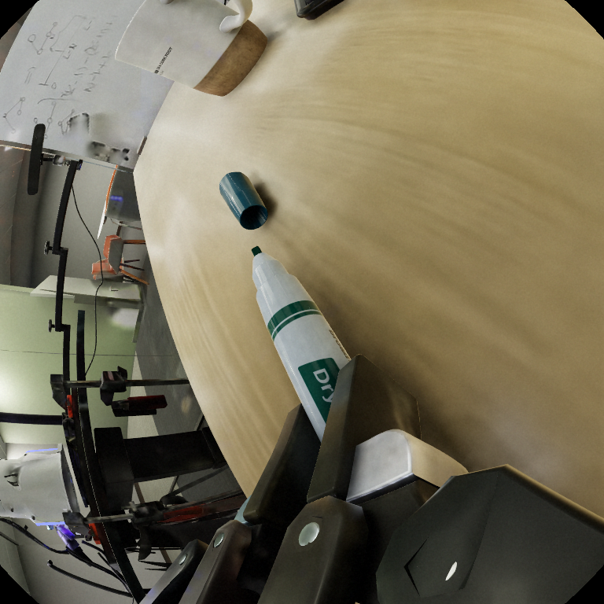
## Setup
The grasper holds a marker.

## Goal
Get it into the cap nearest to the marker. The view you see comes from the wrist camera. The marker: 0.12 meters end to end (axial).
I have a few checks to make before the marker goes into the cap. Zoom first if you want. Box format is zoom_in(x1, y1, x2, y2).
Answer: zoom_in(180, 190, 290, 300)
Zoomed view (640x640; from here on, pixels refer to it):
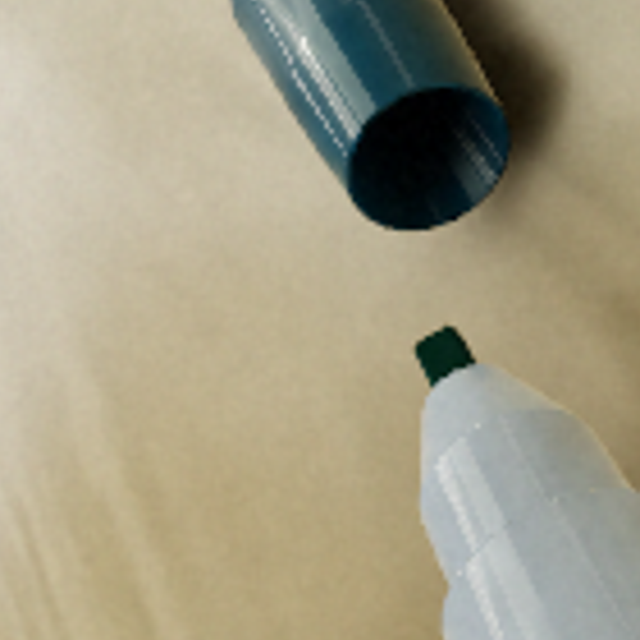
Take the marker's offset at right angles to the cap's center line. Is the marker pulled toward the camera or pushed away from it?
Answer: pulled
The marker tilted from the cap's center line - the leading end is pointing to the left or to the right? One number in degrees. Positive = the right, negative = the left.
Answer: +1
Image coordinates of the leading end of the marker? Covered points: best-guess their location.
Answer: (438, 341)
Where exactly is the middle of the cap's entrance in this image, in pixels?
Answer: (429, 159)
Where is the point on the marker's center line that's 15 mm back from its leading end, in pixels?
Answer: (514, 487)
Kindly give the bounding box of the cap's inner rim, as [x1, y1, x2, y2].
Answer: [350, 87, 506, 227]
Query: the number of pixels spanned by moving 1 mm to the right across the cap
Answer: 12.8
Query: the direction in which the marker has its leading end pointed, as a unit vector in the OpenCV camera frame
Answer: [-0.43, -0.72, 0.54]
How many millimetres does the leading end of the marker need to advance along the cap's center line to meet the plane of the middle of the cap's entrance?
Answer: 21 mm
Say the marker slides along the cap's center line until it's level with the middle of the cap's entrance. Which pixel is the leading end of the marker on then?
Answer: (350, 177)
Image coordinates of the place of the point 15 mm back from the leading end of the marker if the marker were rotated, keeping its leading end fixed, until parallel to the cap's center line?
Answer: (517, 487)
